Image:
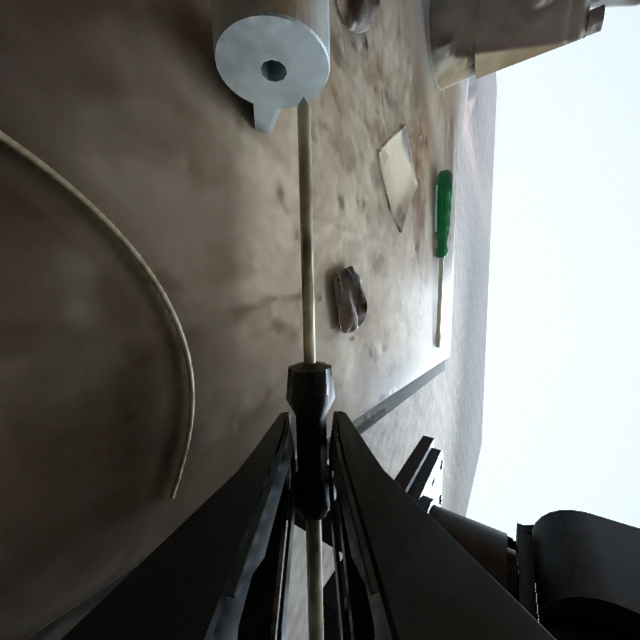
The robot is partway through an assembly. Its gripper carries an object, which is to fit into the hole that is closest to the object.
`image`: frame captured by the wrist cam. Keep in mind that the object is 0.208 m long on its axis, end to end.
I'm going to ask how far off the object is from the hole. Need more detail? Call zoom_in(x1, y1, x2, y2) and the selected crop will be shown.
zoom_in(220, 30, 380, 190)
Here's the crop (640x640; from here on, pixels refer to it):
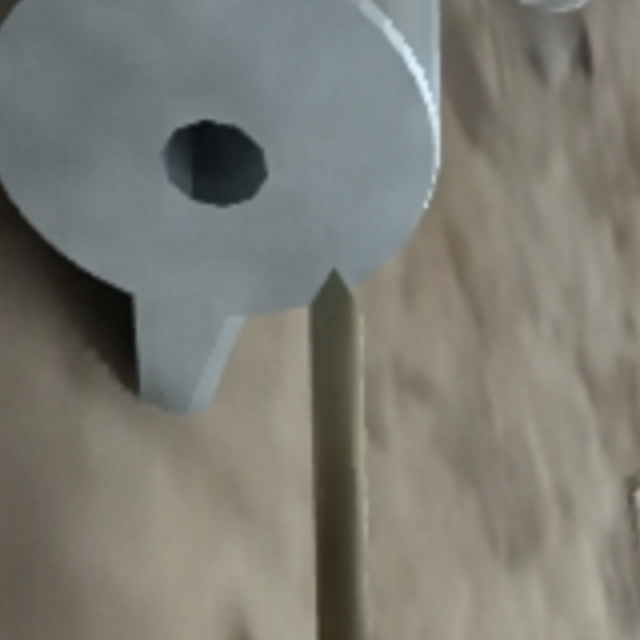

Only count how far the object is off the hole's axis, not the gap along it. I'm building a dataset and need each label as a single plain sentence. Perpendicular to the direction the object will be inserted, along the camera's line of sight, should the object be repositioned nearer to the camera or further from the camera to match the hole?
It should be repositioned nearer to the camera.

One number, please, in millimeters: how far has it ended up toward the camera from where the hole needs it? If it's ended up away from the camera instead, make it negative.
-1.6 mm

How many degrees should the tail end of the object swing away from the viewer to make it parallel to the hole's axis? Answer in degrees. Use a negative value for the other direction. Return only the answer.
-1

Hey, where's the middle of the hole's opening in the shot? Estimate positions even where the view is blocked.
x=215, y=165

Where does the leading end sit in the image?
x=334, y=266

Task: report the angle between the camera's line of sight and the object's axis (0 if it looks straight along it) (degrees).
57°

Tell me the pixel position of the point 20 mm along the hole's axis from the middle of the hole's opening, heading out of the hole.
x=224, y=467

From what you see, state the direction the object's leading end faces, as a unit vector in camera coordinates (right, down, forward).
[-0.02, -0.99, -0.11]

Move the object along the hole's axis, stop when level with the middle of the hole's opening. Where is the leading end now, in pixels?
x=332, y=190

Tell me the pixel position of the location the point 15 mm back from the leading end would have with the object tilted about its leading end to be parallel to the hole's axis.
x=339, y=484
